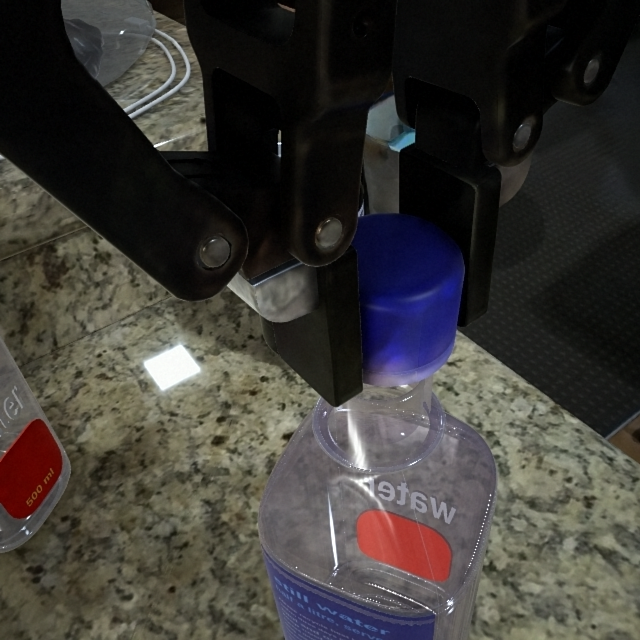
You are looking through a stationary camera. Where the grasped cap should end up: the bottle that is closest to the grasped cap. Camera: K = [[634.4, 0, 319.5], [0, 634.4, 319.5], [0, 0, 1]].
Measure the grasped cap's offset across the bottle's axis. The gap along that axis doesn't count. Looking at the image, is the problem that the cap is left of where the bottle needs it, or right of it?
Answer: It's right of it.
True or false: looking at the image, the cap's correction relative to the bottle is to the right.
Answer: False
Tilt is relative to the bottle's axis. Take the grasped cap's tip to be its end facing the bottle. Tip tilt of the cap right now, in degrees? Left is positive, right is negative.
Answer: +2°
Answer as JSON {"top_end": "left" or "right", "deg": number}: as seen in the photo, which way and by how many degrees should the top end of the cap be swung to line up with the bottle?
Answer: {"top_end": "left", "deg": 2}
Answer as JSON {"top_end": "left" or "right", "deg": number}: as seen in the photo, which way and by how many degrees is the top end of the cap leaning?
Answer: {"top_end": "right", "deg": 2}
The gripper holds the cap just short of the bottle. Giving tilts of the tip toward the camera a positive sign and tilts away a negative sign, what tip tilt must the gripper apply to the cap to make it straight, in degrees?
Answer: +4°
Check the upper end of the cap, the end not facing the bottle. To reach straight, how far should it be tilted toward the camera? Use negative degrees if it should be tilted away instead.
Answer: -4°
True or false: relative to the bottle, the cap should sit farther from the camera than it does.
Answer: False
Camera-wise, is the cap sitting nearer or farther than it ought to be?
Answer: farther
